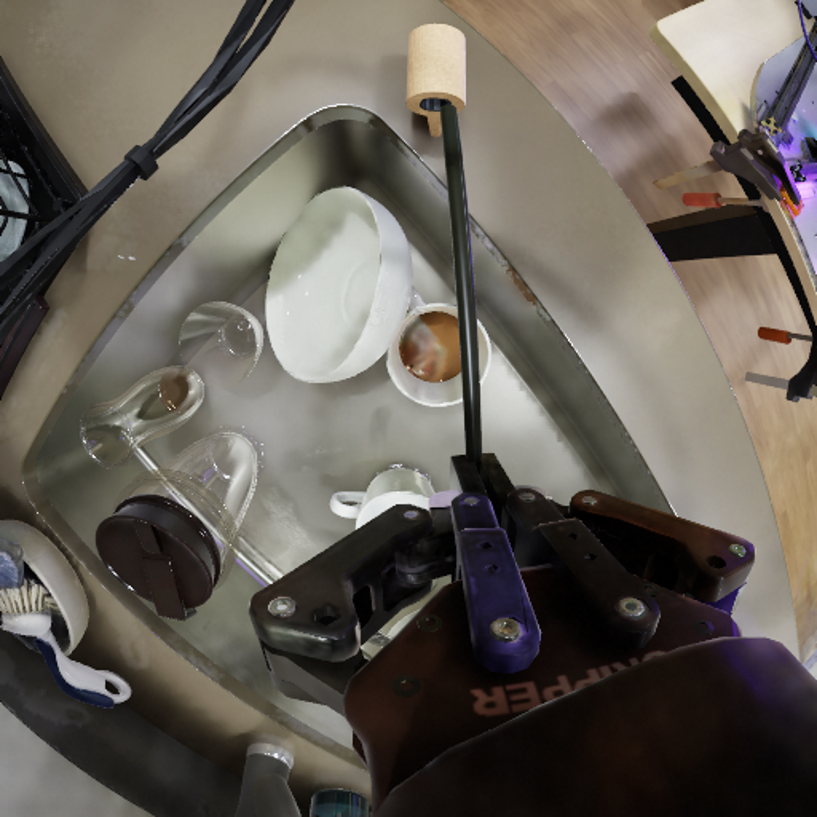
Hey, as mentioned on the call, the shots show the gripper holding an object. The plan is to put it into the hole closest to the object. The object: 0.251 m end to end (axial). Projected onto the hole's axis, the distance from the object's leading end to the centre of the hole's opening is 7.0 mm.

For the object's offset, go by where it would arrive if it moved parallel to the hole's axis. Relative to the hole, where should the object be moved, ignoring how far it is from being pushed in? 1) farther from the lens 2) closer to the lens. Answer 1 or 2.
1

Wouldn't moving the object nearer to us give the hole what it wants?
No

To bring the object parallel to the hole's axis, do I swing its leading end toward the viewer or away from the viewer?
Toward

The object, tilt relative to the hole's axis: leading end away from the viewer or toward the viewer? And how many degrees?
Away, 13.0°
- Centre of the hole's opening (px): [435, 104]
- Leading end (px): [448, 108]
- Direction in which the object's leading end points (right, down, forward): [-0.04, -1.00, 0.00]
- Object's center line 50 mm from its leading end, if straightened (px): [446, 206]
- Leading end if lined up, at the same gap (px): [435, 116]
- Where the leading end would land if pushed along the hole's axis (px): [448, 96]
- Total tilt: 14.0°
